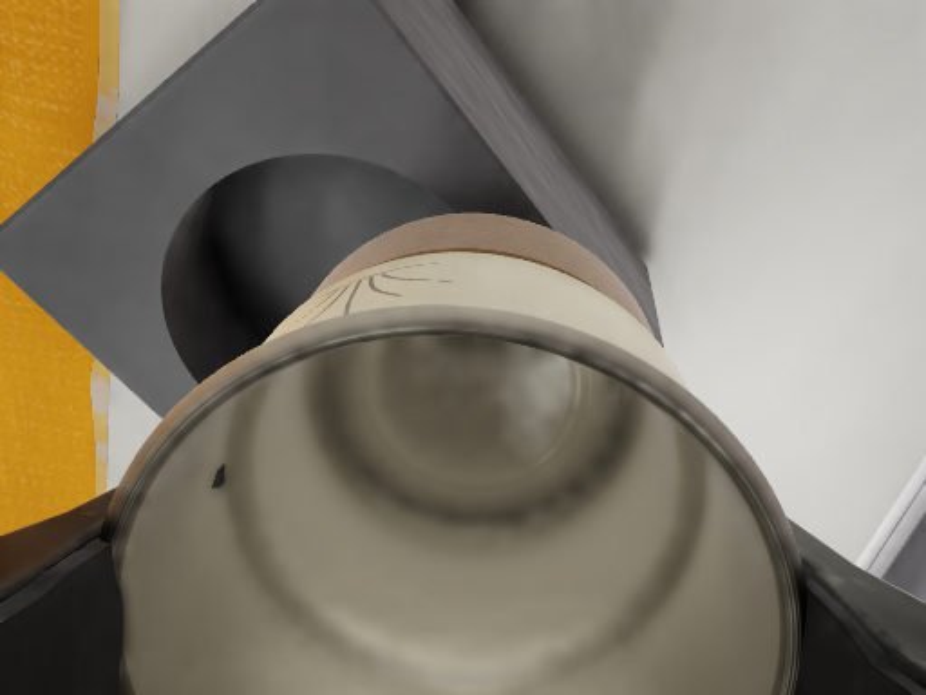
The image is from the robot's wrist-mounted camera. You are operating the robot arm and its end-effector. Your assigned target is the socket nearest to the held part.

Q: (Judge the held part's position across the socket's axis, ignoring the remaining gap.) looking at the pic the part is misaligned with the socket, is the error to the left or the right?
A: to the right
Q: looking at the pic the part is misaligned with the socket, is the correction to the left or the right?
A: to the left
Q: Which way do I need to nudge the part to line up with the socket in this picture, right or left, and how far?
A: Left, 30.7 mm
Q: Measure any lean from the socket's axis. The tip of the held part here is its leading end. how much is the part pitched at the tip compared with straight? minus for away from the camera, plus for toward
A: -13°
